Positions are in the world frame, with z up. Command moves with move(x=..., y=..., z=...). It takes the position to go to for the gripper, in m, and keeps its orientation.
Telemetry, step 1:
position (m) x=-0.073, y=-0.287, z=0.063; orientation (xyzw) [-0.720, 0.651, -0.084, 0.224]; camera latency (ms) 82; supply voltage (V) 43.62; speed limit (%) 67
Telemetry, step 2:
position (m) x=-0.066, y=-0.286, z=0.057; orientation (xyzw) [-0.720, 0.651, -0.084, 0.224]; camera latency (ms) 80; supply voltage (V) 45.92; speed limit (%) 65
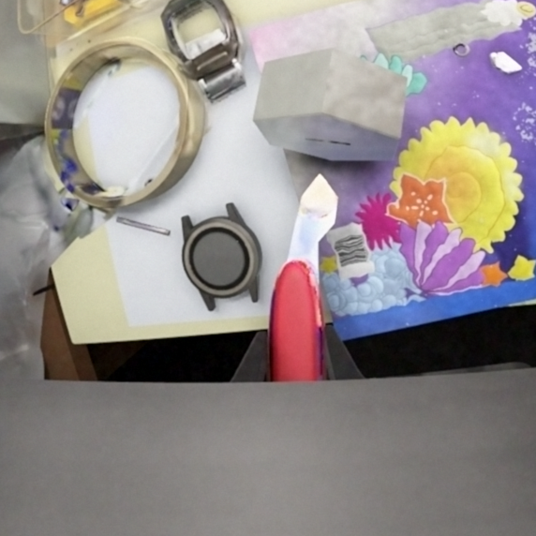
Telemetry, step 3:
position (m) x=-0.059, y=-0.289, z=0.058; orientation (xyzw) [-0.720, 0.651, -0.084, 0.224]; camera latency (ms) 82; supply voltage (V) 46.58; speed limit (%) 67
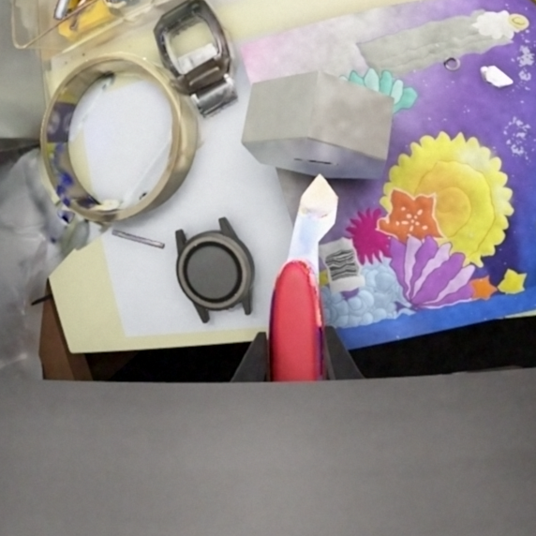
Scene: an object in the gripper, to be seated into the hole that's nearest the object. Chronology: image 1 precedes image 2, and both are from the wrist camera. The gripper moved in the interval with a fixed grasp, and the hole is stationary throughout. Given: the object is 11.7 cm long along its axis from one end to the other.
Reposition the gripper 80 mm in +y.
move(x=-0.059, y=-0.209, z=0.058)

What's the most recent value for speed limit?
67%
